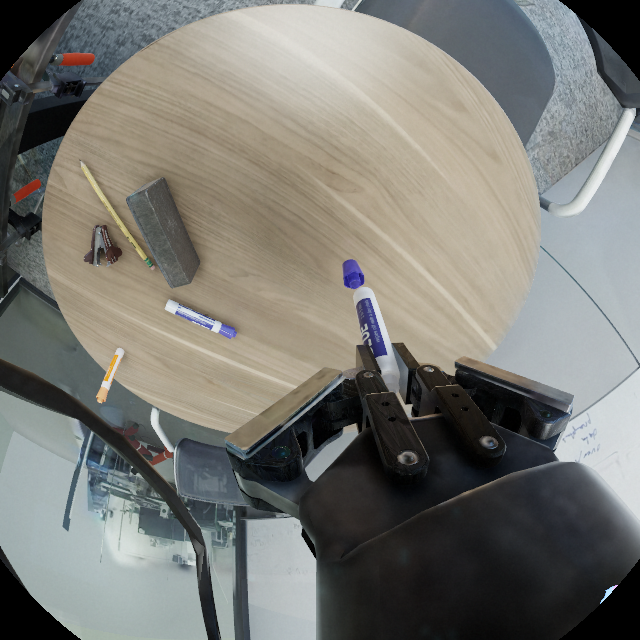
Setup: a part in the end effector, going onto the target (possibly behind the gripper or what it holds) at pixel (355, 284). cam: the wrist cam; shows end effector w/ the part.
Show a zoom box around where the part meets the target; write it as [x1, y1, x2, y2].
[320, 240, 420, 340]
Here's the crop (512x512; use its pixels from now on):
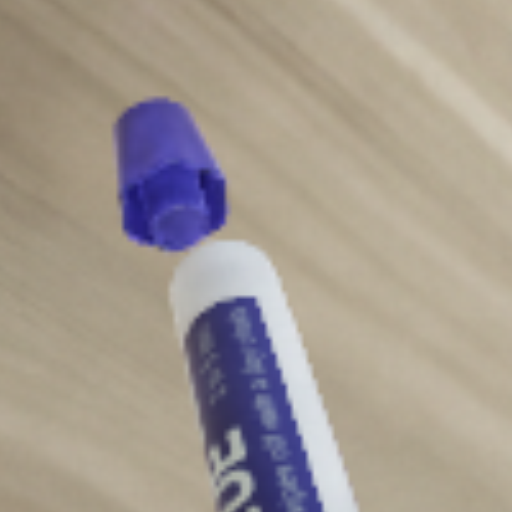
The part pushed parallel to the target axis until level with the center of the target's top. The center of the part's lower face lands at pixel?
[206, 230]
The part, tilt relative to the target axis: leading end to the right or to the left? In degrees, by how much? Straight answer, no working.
0°
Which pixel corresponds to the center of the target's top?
[180, 228]
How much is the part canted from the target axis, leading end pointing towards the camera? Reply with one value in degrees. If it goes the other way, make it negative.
-9
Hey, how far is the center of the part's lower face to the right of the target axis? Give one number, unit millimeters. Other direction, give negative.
4.2
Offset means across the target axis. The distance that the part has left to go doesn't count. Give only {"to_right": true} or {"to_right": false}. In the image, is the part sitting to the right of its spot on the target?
{"to_right": true}
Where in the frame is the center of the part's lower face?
[223, 286]
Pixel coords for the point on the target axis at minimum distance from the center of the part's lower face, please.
[195, 284]
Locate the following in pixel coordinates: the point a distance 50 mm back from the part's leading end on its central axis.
[278, 483]
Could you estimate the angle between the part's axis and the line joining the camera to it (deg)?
32°
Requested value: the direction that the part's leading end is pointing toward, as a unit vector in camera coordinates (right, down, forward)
[-0.01, -0.58, 0.81]
